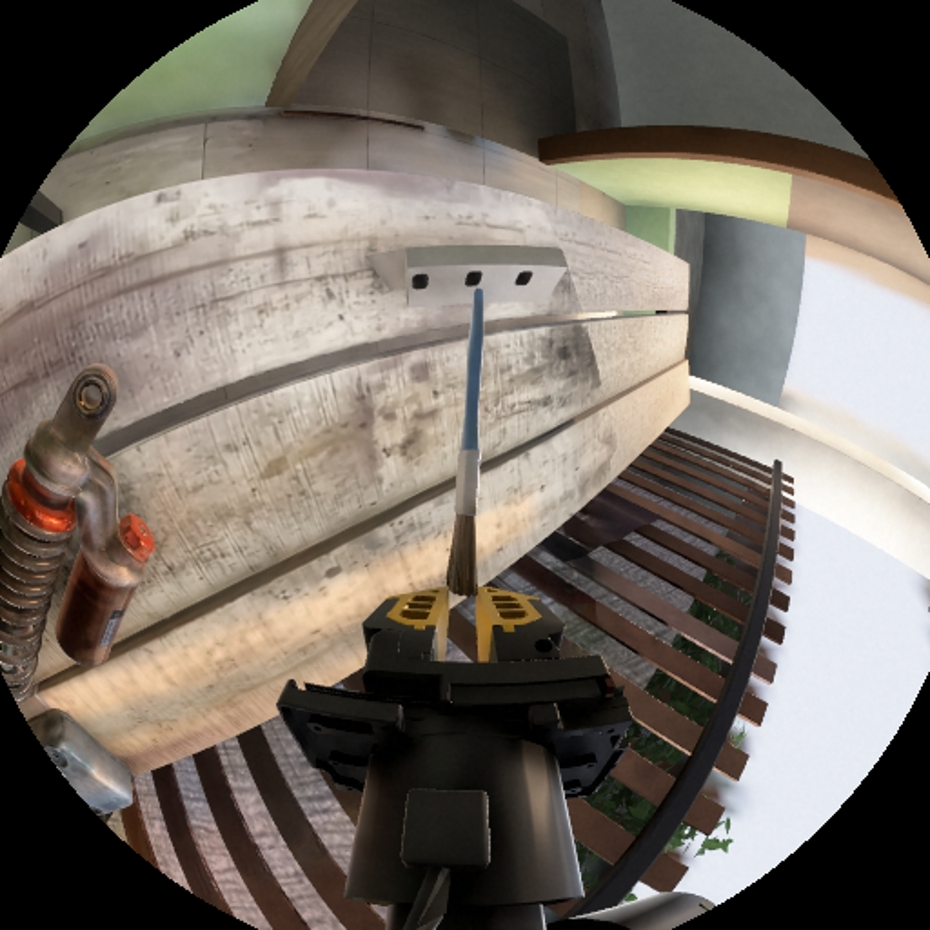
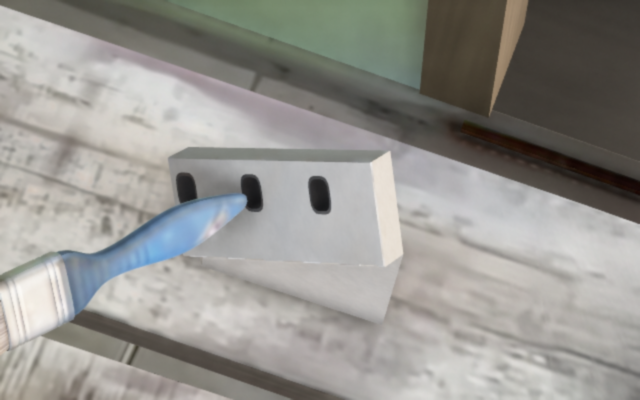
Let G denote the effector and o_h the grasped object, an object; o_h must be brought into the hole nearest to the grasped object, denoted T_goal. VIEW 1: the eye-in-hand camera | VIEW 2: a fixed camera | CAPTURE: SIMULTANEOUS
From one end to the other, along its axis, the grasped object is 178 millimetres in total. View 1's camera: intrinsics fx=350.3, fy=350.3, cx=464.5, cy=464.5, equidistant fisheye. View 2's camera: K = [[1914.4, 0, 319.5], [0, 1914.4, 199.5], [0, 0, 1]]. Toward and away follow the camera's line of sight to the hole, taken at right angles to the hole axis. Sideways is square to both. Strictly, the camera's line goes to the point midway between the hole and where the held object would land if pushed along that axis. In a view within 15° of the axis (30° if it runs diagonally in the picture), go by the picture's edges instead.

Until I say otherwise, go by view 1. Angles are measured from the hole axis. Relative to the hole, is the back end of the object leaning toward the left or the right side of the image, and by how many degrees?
Toward the left side, 12.2 degrees
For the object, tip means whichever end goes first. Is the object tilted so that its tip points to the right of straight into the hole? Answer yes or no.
yes
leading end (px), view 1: (478, 288)
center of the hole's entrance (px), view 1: (473, 278)
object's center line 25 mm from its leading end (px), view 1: (476, 322)
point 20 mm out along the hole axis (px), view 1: (478, 304)
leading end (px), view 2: (245, 198)
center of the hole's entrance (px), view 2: (251, 193)
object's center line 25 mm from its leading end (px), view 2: (203, 217)
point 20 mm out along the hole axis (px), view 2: (226, 207)
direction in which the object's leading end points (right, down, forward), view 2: [0.66, -0.33, 0.68]
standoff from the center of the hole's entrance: 8.3 mm
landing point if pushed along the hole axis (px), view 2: (255, 192)
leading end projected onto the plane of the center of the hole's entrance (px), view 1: (476, 278)
